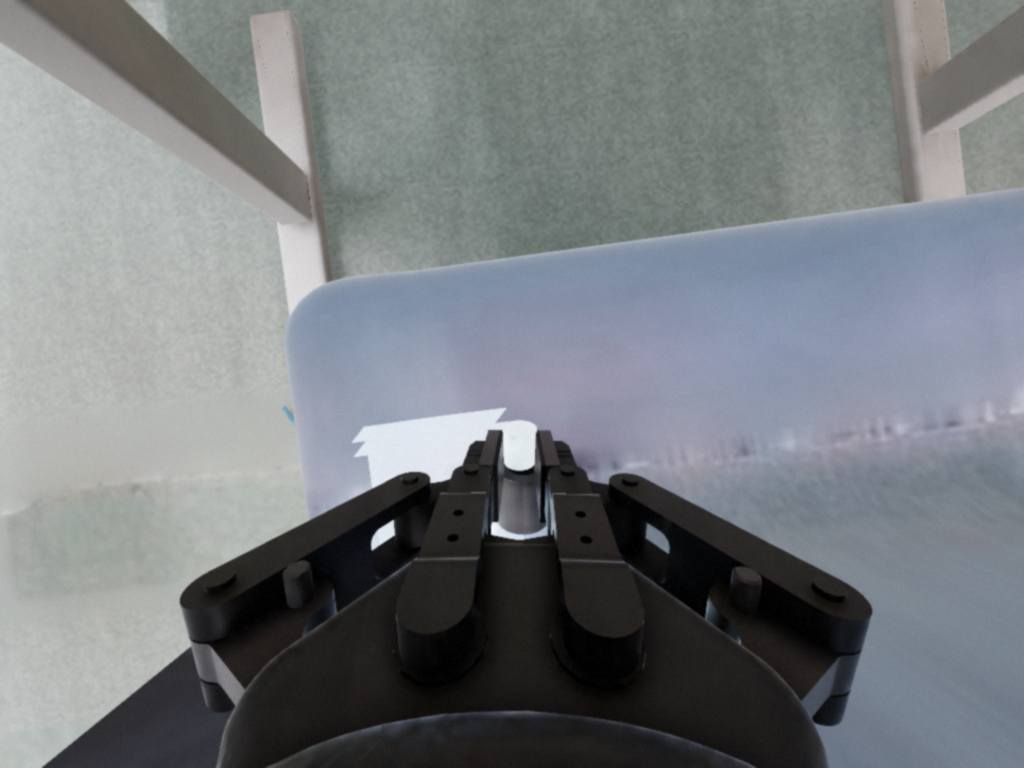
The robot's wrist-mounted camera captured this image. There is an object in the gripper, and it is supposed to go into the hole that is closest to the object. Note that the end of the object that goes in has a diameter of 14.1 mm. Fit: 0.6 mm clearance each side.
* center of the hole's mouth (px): [523, 466]
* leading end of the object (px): [519, 462]
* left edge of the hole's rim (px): [506, 465]
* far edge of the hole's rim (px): [523, 457]
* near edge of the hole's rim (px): [523, 475]
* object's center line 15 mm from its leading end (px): [519, 432]
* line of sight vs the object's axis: 58 degrees
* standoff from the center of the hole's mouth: 6.6 mm
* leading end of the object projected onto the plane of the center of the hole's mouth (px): [519, 475]
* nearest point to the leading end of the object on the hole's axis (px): [523, 453]
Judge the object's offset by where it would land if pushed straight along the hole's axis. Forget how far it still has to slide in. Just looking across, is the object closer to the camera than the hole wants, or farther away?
closer
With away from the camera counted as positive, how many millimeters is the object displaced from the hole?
-8.2 mm
